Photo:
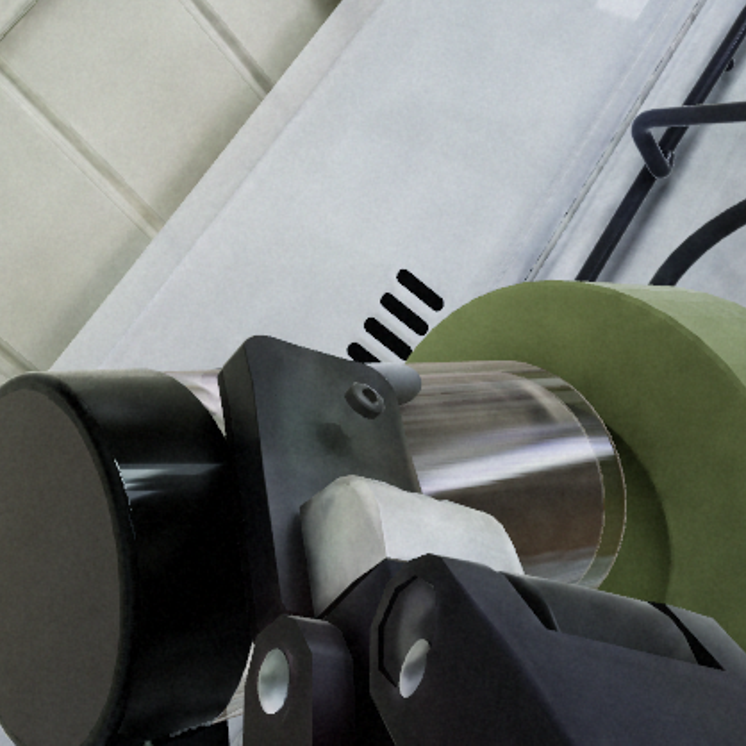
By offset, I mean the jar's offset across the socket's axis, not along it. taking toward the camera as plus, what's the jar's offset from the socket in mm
+4.8 mm

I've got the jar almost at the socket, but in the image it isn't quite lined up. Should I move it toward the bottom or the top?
bottom
